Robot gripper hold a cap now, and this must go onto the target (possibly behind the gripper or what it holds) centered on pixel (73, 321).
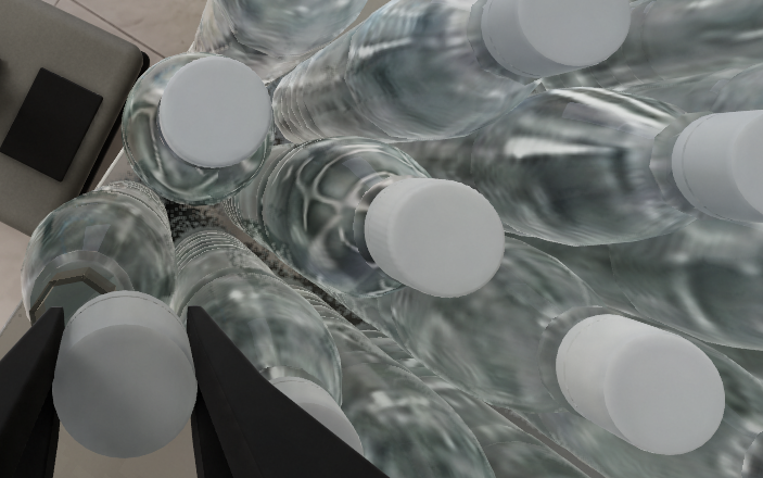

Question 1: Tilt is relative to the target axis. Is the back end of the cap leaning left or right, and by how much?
Right, 7°

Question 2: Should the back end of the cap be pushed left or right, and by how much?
Left, 7°

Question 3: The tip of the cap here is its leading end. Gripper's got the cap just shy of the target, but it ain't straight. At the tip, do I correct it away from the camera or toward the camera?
Away

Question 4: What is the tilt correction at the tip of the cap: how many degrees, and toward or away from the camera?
9° away from the camera

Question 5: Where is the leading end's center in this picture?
(124, 351)

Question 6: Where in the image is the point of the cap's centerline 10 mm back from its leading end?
(125, 379)

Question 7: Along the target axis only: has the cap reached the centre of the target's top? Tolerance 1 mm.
No

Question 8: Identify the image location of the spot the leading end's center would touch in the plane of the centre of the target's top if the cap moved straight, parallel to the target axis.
(128, 328)

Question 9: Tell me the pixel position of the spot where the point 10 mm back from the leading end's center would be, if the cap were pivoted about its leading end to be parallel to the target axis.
(121, 370)

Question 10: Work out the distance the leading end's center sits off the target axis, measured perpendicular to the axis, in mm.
14 mm
